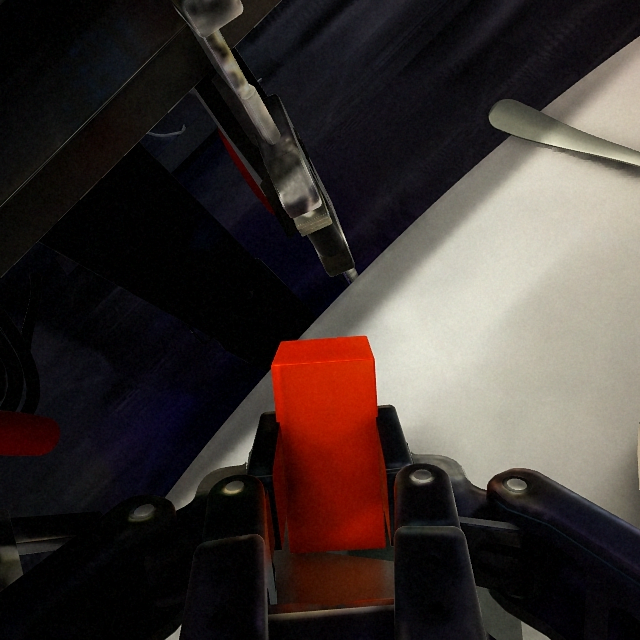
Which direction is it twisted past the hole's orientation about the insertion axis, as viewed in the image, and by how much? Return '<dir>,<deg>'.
counterclockwise,17.0
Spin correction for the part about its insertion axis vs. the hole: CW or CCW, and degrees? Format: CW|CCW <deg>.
CW 17.0
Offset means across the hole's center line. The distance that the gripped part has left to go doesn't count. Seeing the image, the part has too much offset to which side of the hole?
The left
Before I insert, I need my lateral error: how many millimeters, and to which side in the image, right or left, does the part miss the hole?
12.9 mm, left
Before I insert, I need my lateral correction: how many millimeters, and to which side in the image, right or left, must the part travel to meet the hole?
12.9 mm, right
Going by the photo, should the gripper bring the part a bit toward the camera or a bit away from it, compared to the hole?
A bit toward the camera, 2.1 mm.
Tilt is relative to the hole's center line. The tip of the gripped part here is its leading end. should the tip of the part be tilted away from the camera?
no
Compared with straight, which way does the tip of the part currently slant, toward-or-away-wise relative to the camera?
Away from the camera
